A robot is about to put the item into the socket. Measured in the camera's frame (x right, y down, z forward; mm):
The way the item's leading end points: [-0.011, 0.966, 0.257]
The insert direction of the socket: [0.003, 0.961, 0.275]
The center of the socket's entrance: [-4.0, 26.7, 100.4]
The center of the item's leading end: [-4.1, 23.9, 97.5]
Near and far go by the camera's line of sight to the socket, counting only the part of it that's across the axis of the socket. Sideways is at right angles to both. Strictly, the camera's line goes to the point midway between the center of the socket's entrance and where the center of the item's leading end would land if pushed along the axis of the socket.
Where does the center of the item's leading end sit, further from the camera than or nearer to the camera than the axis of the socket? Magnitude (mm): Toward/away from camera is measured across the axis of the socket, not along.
2.0 mm nearer
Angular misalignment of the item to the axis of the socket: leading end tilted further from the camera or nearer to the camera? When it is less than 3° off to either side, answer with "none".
none
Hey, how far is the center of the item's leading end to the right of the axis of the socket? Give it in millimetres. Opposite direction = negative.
-0.2
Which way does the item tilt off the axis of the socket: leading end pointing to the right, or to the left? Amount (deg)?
1° left
